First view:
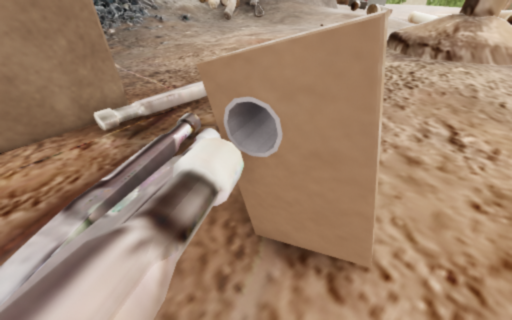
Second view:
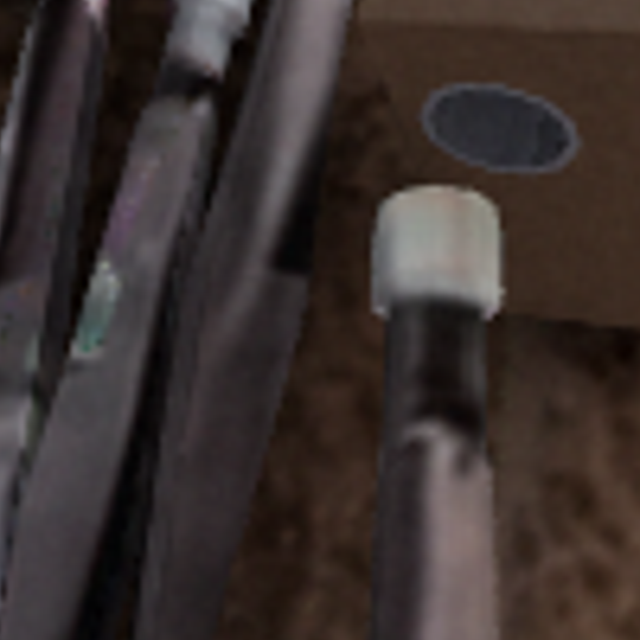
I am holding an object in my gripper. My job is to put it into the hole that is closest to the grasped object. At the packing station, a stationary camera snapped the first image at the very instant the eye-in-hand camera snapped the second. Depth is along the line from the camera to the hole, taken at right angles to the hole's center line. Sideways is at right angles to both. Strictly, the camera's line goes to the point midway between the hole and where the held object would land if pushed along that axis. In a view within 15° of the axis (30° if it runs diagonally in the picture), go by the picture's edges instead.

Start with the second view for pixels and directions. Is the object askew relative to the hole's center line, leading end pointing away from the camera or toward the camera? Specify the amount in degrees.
Away, 7 deg
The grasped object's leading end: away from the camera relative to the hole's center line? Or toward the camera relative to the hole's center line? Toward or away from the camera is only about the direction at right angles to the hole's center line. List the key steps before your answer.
The second view: leading end at (437, 212), hole at (498, 130)
The first view: leading end at (220, 158), hole at (251, 129)
Let g be the gap along the axis, d the offset away from the second view's camera, and s the offset to the right in the second view
s ≈ -6.1 mm
In the second view it looks 15.3 mm out along the axis: 0.85 g + 0.53 d + 0.01 s = 15.3
In the first view it looks 0.8 mm across the axis (down is positive): 0.61 d + 0.79 s = 0.8
Solving: g = 12.3 mm, d = 9.2 mm
=> Away
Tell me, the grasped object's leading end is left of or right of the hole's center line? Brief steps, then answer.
Leading end at (437, 212), hole at (498, 130)
Gap along the axis ≈ 12.4 mm
Pushed straight in, it lands at (454, 149)
Its miss has a component of 37.4 px left
Scale that way ≈ 6.1 px/mm
Offset = 37.4 / 6.1 = 6.1 mm
=> Left
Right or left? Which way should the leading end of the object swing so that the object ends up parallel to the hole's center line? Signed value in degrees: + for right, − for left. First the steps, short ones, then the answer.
Leading end at (437, 212)
50 mm back along its center line: (433, 519)
If it were straight, that would be at (354, 519)
The difference has a component of 76.2 px right
At about 7.28 px/mm, that's 76.2 / 7.28 = 10.5 mm
Its tail end leans asin(10.5 / 50) = 12° that way, so its leading end points left
=> 12
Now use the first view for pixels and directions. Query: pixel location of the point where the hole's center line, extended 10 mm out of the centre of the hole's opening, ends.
(237, 140)
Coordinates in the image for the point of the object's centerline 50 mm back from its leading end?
(113, 288)
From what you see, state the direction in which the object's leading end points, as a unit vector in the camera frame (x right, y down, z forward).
[0.26, -0.49, 0.83]
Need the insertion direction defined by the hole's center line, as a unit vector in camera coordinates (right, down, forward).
[0.47, -0.53, 0.71]
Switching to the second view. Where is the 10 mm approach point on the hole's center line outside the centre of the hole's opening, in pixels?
(485, 183)
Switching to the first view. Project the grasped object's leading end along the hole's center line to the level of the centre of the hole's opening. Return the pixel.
(237, 143)
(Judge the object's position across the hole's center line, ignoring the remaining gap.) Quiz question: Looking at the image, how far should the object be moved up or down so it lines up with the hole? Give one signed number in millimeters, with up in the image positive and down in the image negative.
+0.7 mm
